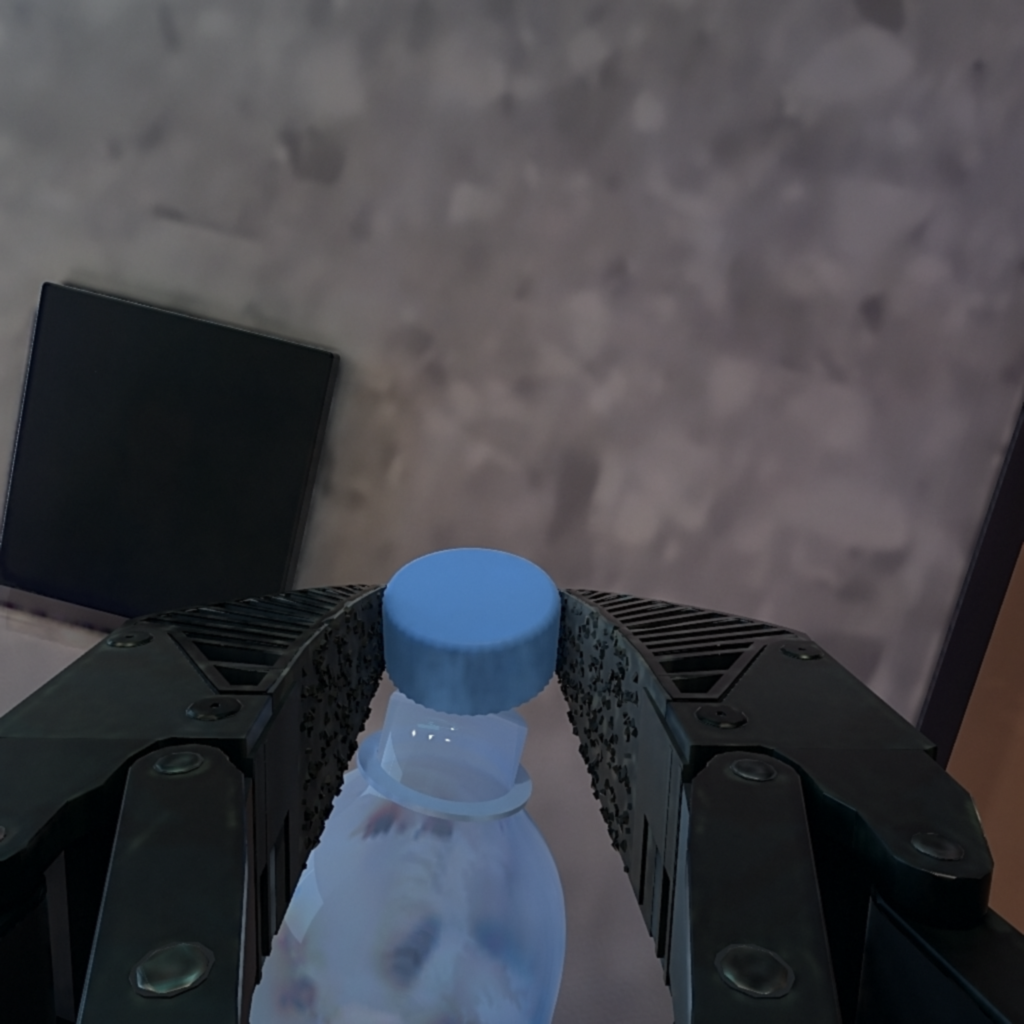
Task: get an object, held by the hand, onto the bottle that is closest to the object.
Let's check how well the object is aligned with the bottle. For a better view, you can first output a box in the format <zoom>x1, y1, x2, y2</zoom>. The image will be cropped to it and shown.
<zoom>360, 520, 610, 770</zoom>
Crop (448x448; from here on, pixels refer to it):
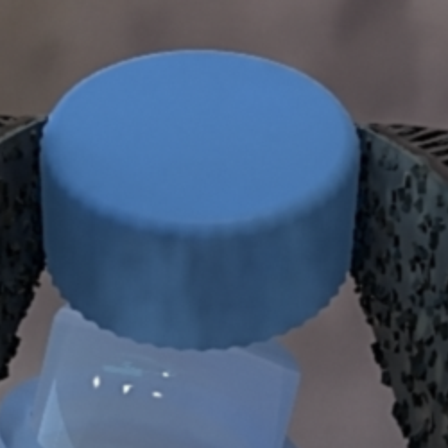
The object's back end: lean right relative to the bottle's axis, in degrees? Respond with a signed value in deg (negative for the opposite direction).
-10
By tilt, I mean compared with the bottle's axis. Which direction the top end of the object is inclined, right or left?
It is inclined to the left.
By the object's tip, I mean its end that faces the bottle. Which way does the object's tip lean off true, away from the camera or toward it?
Away
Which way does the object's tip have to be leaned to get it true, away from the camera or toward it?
Toward
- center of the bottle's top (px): [177, 345]
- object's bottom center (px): [199, 244]
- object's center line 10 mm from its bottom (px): [200, 161]
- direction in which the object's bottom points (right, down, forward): [-0.04, 0.87, 0.48]
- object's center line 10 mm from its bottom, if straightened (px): [222, 148]
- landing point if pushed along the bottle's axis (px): [174, 343]
